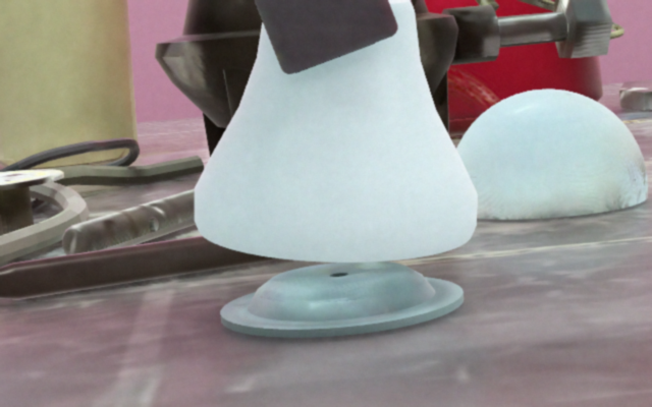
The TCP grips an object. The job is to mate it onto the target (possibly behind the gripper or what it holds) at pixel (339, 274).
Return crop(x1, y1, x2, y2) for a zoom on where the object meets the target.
crop(120, 0, 490, 370)
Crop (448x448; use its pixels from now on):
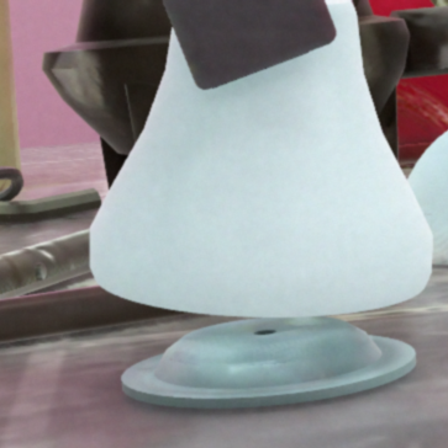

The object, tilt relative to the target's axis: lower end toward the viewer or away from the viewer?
Away
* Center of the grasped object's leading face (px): (260, 275)
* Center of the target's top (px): (265, 332)
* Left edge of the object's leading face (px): (91, 273)
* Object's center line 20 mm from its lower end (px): (262, 160)
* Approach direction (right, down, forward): [0.09, 0.99, 0.14]
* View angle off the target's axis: 79°
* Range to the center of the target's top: 29.6 cm
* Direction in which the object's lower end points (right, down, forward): [-0.02, 0.98, 0.21]
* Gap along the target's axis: 9.9 mm
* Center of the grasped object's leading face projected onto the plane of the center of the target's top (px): (265, 332)
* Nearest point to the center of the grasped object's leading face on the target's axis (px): (260, 275)
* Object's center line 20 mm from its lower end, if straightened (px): (249, 159)
